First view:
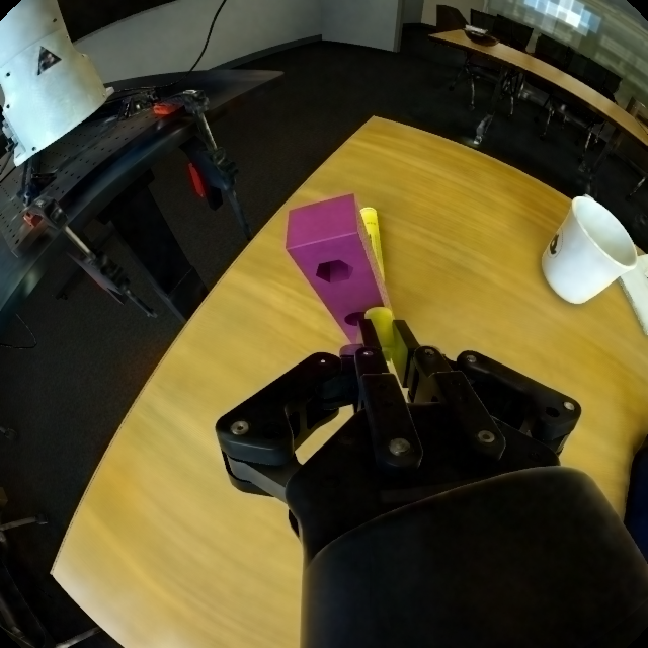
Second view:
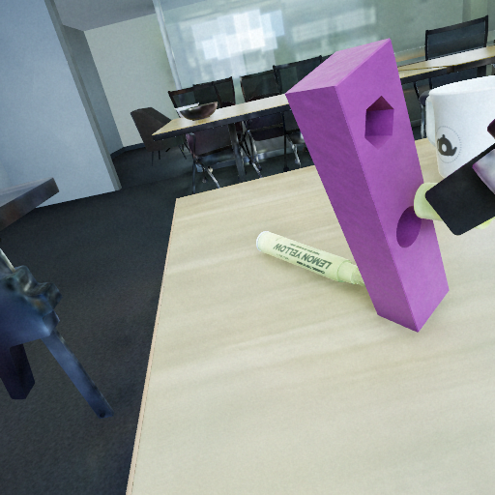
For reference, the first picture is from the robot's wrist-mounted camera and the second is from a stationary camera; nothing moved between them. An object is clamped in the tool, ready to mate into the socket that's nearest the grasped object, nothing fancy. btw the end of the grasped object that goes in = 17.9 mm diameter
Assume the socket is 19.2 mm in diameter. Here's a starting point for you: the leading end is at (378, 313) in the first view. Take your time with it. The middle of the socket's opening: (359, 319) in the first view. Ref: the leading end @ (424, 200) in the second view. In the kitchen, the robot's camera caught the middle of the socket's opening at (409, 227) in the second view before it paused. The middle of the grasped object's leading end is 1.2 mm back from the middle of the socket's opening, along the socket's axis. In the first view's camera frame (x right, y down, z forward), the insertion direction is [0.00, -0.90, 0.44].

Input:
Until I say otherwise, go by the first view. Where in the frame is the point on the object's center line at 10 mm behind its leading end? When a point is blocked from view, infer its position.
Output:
(379, 328)
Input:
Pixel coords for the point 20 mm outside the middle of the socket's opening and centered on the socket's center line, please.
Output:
(361, 349)
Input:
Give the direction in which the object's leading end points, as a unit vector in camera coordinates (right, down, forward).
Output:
[0.01, -0.87, 0.49]
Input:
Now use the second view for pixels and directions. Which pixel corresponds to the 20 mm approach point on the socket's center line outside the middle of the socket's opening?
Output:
(454, 236)
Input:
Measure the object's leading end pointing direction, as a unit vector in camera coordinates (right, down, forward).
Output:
[-0.55, -0.19, 0.81]
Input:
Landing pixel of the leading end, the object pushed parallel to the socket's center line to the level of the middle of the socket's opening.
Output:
(421, 200)
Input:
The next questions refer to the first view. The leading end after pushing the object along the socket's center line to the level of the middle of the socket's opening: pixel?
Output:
(377, 311)
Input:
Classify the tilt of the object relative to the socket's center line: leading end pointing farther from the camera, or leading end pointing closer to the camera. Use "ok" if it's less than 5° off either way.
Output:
ok
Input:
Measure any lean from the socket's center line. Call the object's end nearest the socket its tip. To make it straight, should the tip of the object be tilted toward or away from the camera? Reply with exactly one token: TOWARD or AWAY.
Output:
TOWARD
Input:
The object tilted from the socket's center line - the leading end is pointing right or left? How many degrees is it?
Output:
0°
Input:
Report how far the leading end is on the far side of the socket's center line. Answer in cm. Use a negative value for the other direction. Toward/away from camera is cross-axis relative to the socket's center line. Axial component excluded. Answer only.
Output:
-0.8
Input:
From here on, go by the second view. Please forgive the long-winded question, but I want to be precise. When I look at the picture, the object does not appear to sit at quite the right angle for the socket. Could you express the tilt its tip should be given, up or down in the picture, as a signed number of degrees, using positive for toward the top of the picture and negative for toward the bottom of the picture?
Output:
+2°
